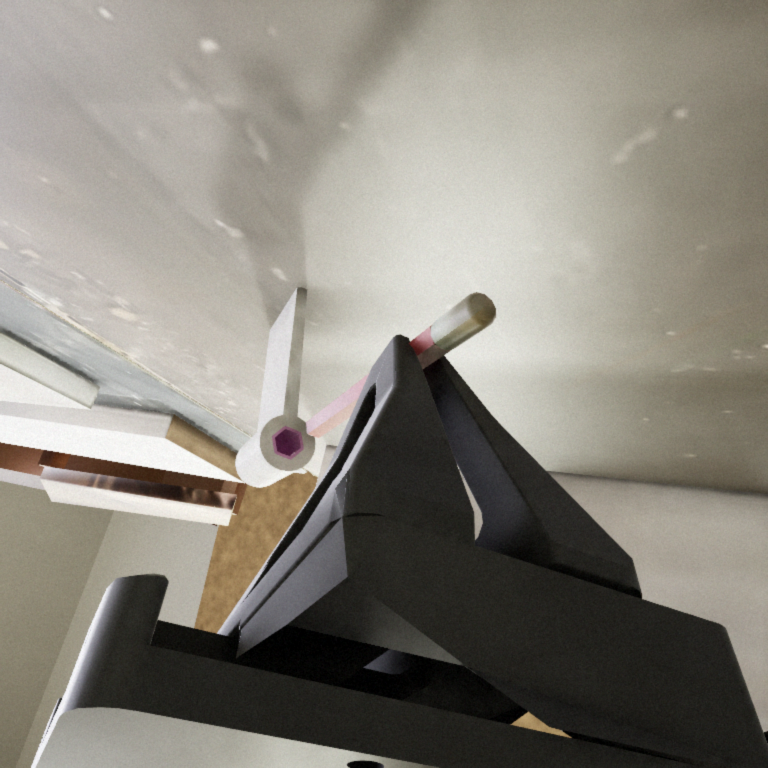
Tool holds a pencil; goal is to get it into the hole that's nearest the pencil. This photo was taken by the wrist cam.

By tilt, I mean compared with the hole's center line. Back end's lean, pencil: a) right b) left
a
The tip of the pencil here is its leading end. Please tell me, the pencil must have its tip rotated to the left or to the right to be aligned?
To the right.
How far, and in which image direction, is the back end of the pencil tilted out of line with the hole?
2° to the right
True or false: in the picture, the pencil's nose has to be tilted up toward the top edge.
True
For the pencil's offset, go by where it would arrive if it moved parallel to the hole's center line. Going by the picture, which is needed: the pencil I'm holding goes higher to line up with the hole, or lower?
lower
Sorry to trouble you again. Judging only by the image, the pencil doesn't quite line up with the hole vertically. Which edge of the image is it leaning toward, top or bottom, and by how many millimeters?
Top, 4.1 mm
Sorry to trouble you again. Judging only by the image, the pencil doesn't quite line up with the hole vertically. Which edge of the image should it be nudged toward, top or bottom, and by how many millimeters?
Bottom, 4.1 mm
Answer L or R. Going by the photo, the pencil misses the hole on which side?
R
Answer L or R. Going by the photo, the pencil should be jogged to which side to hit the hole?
L
